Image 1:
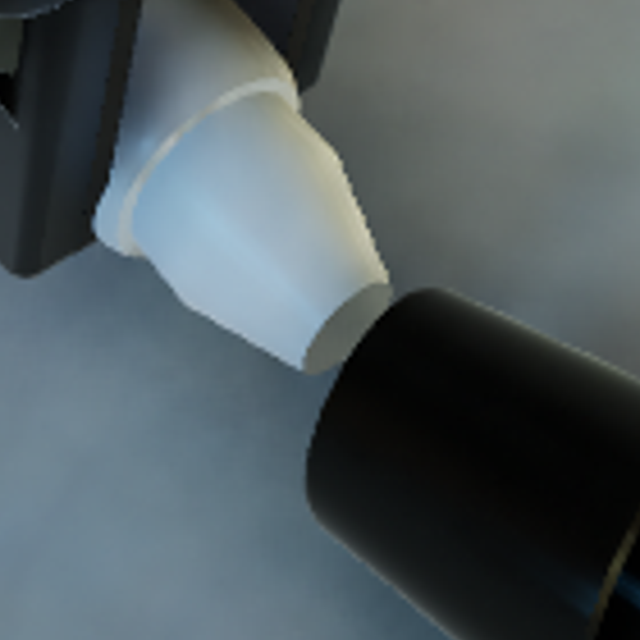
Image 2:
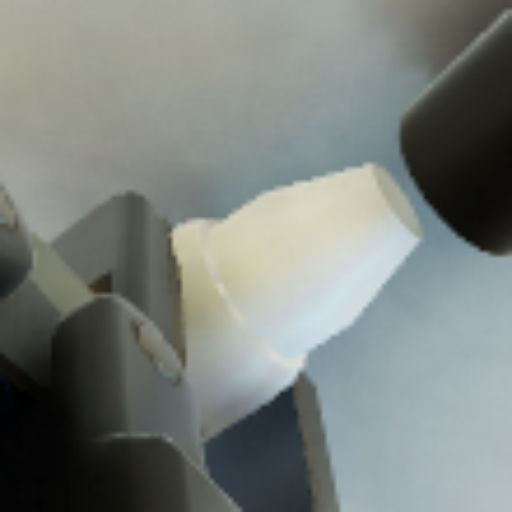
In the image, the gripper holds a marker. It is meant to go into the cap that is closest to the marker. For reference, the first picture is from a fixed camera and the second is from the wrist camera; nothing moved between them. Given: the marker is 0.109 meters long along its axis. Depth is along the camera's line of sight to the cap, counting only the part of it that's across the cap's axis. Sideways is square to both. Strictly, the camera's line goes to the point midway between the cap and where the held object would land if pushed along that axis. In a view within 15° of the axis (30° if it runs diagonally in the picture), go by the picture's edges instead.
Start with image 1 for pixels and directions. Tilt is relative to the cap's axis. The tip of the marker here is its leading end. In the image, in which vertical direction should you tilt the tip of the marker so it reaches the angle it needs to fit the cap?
Up
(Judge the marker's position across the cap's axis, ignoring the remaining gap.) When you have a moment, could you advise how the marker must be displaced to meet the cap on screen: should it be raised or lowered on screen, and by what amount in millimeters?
Lowered, 2.8 mm
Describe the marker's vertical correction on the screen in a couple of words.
Move it down
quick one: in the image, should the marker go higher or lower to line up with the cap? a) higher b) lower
b
